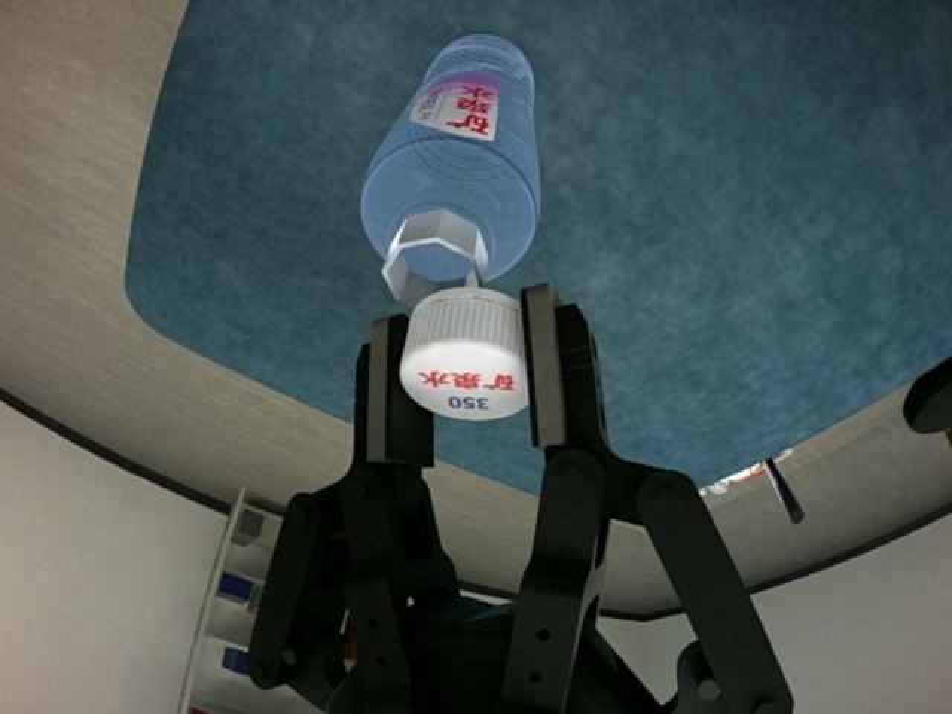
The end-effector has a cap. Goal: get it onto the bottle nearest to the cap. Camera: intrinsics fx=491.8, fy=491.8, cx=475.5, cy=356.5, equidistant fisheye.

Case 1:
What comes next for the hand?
Swing the cap's rear end 3° nearer to the camera, pivoting on its leading end. Move the cap 12.9 mm to the left and 4.3 mm nearer to the camera. Then slide it straight on.
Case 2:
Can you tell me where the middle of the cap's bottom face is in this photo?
(474, 332)
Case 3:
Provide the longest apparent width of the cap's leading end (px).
130 px
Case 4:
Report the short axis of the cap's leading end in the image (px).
83 px
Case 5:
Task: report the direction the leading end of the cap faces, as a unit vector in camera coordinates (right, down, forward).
[0.10, -0.79, 0.60]
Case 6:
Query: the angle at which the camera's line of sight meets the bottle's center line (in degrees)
41°
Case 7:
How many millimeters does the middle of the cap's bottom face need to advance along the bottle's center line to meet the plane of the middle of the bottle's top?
12.6 mm
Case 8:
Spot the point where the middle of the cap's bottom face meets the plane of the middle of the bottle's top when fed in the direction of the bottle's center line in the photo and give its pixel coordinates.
(478, 298)
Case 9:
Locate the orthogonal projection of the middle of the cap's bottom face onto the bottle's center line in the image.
(425, 312)
